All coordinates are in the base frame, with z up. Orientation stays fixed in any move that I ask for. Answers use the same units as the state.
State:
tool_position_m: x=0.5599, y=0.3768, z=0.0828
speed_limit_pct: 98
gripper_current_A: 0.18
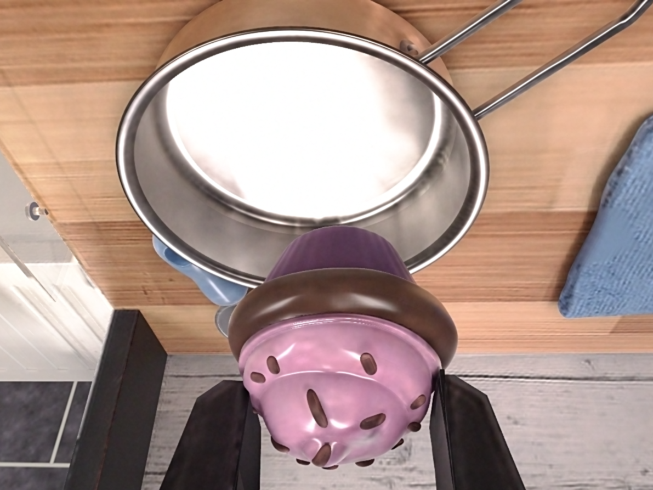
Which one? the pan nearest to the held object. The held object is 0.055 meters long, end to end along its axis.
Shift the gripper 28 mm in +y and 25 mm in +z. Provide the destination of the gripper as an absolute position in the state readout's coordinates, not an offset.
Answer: x=0.5599, y=0.4048, z=0.1078
